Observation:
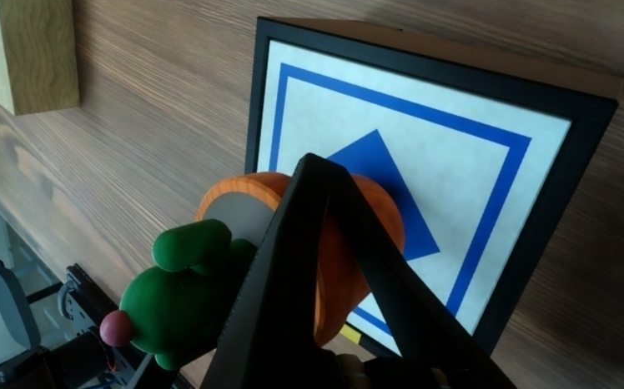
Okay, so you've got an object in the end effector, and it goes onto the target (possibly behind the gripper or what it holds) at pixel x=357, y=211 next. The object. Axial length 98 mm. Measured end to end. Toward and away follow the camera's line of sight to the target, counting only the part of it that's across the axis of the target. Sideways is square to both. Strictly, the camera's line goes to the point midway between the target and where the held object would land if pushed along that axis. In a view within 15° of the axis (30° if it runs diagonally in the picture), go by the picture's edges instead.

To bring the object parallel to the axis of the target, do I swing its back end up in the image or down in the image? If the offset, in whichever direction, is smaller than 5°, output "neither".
down

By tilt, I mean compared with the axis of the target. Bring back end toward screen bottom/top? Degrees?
Toward screen bottom, 7°

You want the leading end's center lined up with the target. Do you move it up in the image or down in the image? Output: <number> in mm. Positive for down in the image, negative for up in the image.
-5.2

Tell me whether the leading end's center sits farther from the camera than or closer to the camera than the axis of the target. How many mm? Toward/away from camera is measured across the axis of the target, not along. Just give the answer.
5.3 mm closer

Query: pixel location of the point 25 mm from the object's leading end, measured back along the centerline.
[314, 245]

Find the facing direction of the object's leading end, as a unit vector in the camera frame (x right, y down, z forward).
[0.67, -0.17, 0.73]

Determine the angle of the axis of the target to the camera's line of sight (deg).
37

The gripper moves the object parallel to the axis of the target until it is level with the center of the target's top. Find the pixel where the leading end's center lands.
[372, 216]
